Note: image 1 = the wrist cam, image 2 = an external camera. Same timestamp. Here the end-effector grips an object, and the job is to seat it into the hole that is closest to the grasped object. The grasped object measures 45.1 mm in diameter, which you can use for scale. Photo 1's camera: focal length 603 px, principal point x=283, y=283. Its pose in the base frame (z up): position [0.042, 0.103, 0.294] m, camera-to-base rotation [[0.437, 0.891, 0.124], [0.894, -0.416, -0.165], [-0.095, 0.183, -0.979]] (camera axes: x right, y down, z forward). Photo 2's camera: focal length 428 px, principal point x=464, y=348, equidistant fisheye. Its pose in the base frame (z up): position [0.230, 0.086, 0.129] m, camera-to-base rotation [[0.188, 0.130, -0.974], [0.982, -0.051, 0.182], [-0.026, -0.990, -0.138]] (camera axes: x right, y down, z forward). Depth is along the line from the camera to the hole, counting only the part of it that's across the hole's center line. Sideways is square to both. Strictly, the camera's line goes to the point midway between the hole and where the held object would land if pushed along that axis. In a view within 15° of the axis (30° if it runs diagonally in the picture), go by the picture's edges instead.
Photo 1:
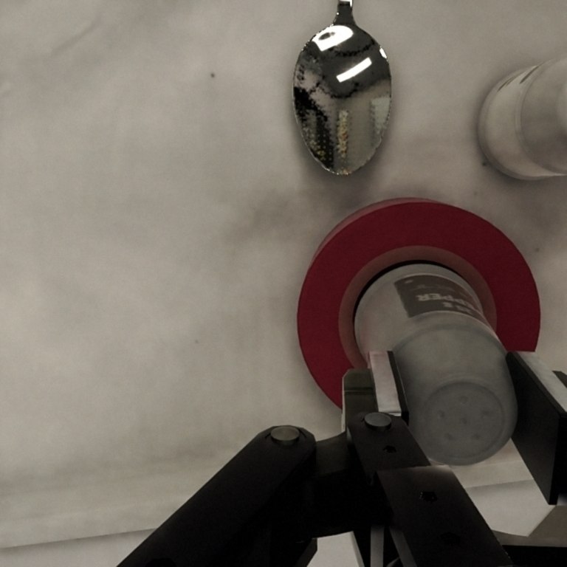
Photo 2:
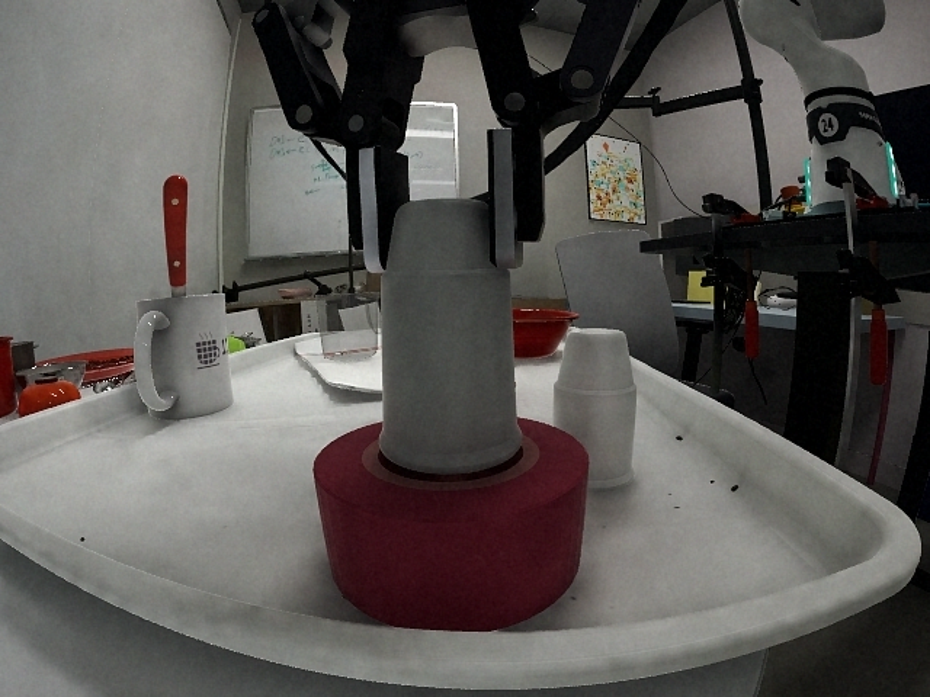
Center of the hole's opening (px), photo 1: x=416, y=322
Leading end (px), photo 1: x=418, y=324
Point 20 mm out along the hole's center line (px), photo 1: x=423, y=337
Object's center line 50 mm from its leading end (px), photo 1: x=444, y=382
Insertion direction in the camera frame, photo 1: [0.09, -0.18, 0.98]
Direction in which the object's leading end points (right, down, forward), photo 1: [0.07, -0.25, 0.97]
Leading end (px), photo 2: x=450, y=440
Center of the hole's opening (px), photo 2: x=450, y=450
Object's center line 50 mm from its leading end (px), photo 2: x=445, y=280
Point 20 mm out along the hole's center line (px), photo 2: x=448, y=390
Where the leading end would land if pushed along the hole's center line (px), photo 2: x=450, y=450
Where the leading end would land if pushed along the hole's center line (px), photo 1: x=416, y=322
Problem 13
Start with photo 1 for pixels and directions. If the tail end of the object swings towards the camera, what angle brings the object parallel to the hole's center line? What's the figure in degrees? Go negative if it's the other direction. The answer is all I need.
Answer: 4
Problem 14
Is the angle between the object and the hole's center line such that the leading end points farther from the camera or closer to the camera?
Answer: Closer
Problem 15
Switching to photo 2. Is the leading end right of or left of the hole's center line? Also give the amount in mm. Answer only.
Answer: 0 mm
